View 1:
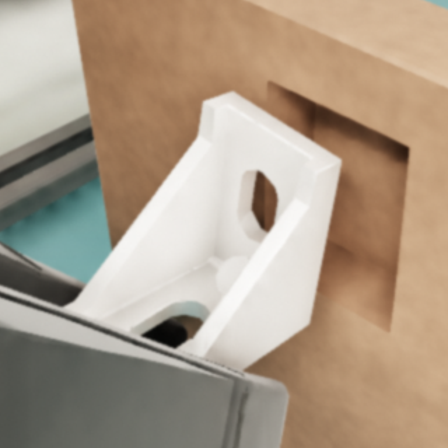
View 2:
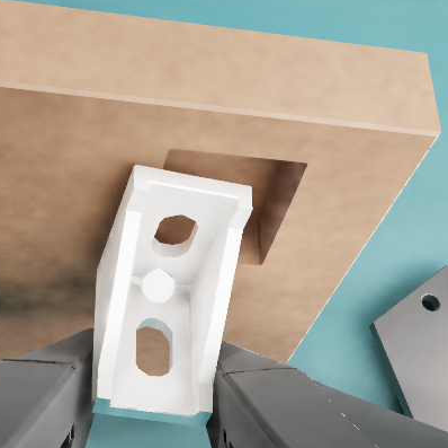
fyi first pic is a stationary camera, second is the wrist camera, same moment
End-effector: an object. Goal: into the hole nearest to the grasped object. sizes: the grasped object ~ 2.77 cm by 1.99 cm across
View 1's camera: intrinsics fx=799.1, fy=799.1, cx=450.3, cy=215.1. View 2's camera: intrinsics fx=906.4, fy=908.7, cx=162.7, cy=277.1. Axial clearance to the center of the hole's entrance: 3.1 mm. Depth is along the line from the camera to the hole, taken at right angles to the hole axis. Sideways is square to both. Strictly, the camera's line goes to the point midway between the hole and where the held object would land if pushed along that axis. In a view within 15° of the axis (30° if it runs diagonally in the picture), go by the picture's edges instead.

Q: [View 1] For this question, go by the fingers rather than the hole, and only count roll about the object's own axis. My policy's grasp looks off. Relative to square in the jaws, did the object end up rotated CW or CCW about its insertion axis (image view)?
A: CW
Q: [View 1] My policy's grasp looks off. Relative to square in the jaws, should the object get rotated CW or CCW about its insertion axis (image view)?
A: CCW
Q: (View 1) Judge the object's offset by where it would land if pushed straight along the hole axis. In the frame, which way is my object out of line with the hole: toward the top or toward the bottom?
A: top
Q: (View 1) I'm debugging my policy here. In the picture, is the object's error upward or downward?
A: Upward
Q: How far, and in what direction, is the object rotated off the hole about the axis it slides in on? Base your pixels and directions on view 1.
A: 5 degrees clockwise
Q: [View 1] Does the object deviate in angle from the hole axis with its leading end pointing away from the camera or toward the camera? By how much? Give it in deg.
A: Away, 4°
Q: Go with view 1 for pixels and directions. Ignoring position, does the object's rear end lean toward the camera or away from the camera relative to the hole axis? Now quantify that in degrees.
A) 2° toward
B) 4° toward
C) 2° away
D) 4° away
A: B
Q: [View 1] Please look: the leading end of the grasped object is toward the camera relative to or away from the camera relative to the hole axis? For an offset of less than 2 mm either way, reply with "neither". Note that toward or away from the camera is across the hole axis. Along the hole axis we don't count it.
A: Away
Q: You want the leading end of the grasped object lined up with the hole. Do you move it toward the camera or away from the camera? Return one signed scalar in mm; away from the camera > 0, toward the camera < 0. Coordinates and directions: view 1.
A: -6
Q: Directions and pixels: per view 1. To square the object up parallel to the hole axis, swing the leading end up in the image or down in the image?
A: Up
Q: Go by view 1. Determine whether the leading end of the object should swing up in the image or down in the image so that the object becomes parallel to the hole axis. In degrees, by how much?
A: Up, 5°
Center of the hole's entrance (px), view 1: (329, 212)
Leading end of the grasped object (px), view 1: (270, 211)
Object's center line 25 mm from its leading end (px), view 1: (111, 295)
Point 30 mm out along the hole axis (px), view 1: (148, 344)
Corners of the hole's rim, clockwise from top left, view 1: (263, 77), (414, 149), (389, 333), (264, 261)
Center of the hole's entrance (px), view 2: (217, 212)
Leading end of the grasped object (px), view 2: (171, 230)
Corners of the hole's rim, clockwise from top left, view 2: (164, 147), (312, 163), (261, 265), (136, 254)
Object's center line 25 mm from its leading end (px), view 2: (169, 361)
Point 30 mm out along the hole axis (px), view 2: (222, 379)
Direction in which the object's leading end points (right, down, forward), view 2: [0.01, -0.81, 0.59]
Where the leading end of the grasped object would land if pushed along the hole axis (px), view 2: (171, 214)
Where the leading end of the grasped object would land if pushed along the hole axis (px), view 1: (286, 200)
